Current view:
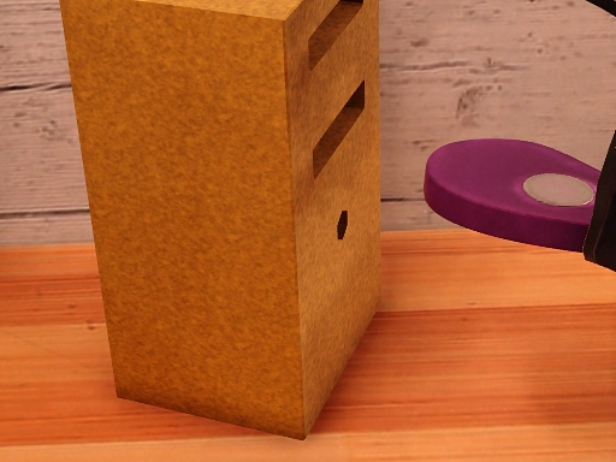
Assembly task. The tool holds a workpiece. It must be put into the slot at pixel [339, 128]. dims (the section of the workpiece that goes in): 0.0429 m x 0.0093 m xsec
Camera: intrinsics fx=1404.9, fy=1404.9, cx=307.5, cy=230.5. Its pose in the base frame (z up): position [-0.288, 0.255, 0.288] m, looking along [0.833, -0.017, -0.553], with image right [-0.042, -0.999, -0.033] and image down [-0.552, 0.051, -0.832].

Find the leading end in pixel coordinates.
(427, 168)

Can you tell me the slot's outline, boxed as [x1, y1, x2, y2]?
[312, 77, 364, 181]

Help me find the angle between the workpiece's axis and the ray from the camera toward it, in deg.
76°

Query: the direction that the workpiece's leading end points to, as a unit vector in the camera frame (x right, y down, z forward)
[-0.92, -0.22, 0.32]

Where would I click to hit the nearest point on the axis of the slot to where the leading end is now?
(449, 145)

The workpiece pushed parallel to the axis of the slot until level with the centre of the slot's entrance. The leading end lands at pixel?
(314, 149)

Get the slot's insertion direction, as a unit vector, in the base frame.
[0.40, 0.92, 0.00]

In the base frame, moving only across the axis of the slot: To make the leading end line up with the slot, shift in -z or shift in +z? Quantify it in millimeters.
-z, 4 mm

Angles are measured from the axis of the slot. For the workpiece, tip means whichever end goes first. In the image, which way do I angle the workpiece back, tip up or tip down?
Tip down

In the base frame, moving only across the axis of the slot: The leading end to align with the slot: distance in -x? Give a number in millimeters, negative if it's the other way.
-19

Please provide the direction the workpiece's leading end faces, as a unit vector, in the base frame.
[0.42, 0.91, 0.04]

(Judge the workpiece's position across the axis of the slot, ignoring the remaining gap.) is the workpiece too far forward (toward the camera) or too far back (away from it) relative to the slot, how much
too far forward, 20 mm

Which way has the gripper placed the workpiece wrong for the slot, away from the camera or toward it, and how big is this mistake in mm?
Toward the camera, 20 mm.

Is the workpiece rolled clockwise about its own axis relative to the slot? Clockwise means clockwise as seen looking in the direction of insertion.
yes

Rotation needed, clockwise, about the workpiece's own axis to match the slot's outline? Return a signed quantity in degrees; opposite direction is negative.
-6

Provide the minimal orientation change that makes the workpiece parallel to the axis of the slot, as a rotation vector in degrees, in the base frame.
[-2, 1, 2]

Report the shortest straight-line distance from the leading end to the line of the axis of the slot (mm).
21 mm
